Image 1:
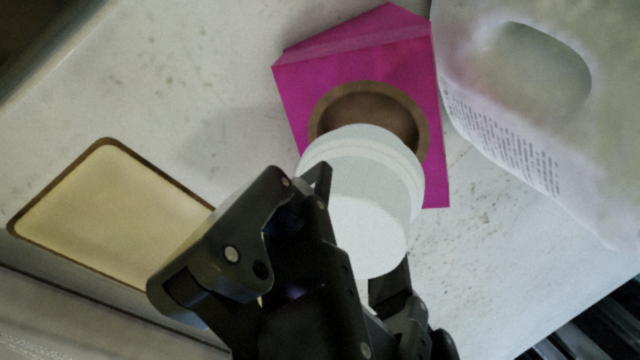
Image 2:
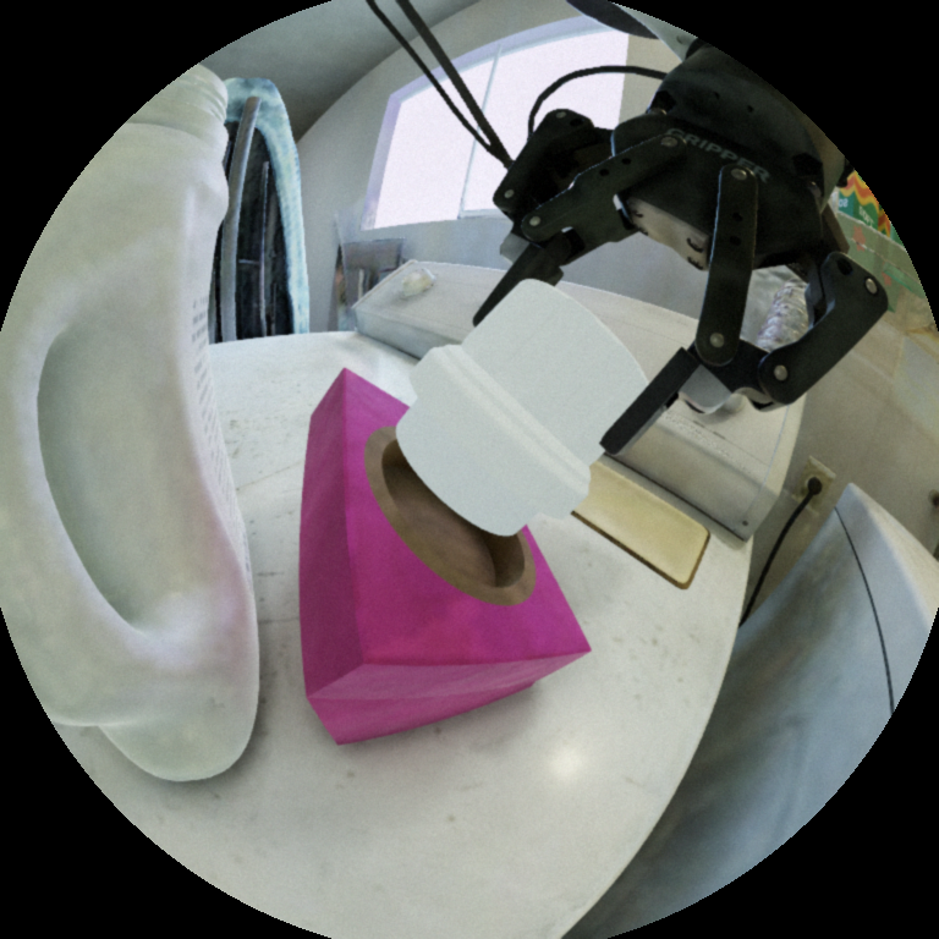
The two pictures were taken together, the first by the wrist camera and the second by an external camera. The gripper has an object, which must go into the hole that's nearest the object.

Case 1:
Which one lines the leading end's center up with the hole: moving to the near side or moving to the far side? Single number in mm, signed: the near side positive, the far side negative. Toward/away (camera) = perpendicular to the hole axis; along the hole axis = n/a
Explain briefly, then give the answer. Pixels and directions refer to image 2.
Image 2: leading end at (461, 473), hole at (460, 506)
Image 1: leading end at (363, 165), hole at (366, 138)
Let g be the gap along the axis, d the offset away from image 2's camera, and s the offset downward in image 2
s ≈ -7.8 mm
In image 2 it looks 8.2 mm out along the axis: 0.91 g + 0.41 d + 0.02 s = 8.2
In image 1 it looks 15.7 mm out along the axis: 0.5 g + 0.82 d - 0.27 s = 15.7
Solving: g = 2.4 mm, d = 15.1 mm
So: 15.1

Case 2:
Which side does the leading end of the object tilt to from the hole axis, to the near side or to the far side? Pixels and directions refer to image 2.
near side
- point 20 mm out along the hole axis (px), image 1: (361, 156)
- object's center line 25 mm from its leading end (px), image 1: (357, 190)
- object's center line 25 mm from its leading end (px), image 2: (508, 423)
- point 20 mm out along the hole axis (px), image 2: (504, 464)
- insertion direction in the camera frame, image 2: [-0.68, 0.66, 0.33]
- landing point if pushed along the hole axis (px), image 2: (456, 477)
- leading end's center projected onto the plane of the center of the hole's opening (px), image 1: (364, 162)
